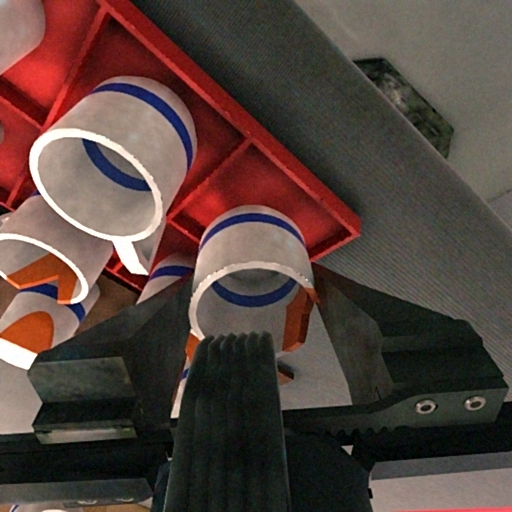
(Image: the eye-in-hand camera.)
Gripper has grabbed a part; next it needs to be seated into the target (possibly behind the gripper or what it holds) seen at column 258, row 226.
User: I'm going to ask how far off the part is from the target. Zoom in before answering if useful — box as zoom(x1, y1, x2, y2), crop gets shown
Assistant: zoom(110, 110, 400, 400)
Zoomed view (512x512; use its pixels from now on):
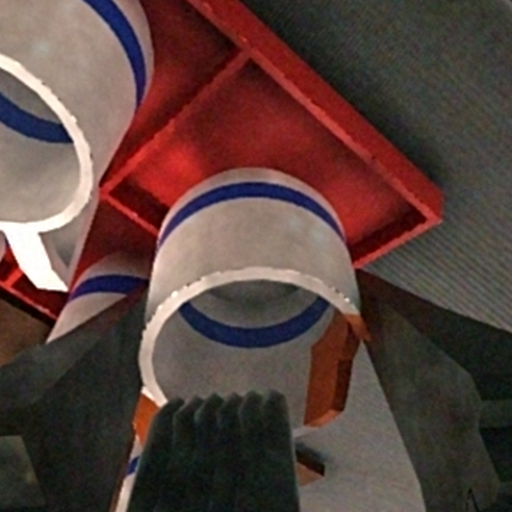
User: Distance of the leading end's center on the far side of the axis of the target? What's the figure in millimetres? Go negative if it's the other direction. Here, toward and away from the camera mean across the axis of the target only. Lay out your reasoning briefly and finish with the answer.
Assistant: Leading end at (250,237), target at (261,206)
Gap along the axis ≈ 14.4 mm
Pushed straight in, it lands at (259,207)
Its miss has a component of 1.3 px away from the camera
Scale that way ≈ 2.26 px/mm
Offset = 1.3 / 2.26 = 0.6 mm
So: 0.6
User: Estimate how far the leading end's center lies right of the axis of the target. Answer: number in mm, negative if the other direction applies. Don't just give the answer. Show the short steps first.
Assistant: Leading end at (250,237), target at (261,206)
Gap along the axis ≈ 14.4 mm
Pushed straight in, it lands at (259,207)
Its miss has a component of 1.8 px left
Scale that way ≈ 3.07 px/mm
Offset = 1.8 / 3.07 = 0.6 mm
So: -0.6
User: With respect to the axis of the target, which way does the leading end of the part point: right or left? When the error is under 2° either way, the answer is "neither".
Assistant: Left
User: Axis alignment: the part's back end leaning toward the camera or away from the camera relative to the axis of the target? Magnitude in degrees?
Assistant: Toward, 15°
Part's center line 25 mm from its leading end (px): (252,284)
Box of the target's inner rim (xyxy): [106, 56, 429, 311]
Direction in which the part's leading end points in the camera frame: [-0.03, -0.55, 0.84]
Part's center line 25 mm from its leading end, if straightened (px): (234,297)
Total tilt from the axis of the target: 18°
